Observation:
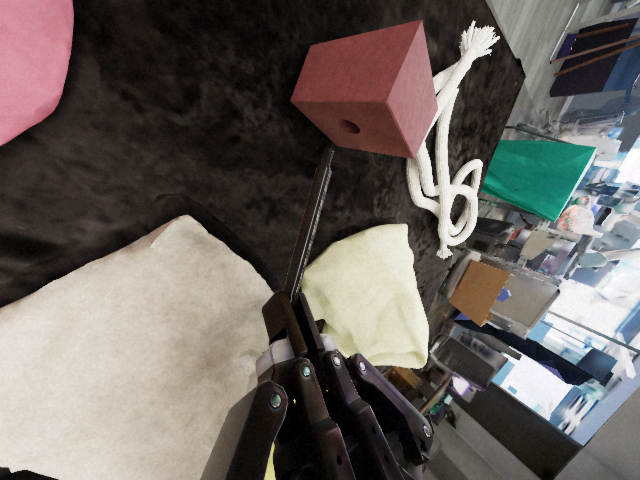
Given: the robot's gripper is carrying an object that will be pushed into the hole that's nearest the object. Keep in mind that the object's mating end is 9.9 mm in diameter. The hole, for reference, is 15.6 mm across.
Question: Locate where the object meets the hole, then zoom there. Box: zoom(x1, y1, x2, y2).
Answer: zoom(300, 110, 410, 220)
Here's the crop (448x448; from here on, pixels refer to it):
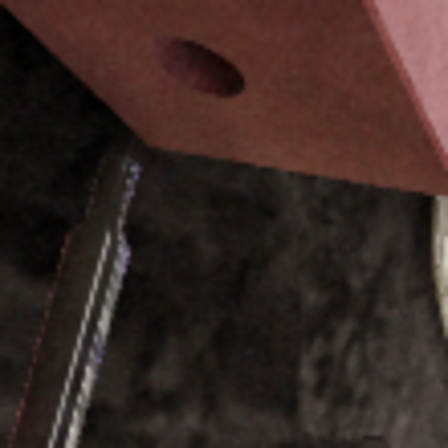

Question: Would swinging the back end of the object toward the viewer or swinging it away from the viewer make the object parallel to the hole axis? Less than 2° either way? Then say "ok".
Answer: Away

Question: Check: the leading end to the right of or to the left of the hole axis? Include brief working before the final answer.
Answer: Leading end at (120, 163), hole at (197, 68)
Gap along the axis ≈ 17.2 mm
Pushed straight in, it lands at (165, 52)
Its miss has a component of 35.1 px to the left
Scale that way ≈ 6.64 px/mm
Offset = 35.1 / 6.64 = 5.3 mm
Final answer: Left

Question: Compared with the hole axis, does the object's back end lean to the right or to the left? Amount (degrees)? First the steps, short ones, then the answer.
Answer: Leading end at (120, 163)
30 mm back along its center line: (69, 350)
If it were straight, that would be at (45, 346)
The difference has a component of 23.6 px to the right
At about 6.41 px/mm, that's 23.6 / 6.41 = 3.7 mm
Its back end leans asin(3.7 / 30) = 7° that way, so its leading end points to the left
Final answer: 7° right
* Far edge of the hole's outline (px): (188, 86)
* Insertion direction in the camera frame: [0.39, -0.91, -0.15]
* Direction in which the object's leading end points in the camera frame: [0.26, -0.96, 0.01]
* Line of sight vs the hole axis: 69°
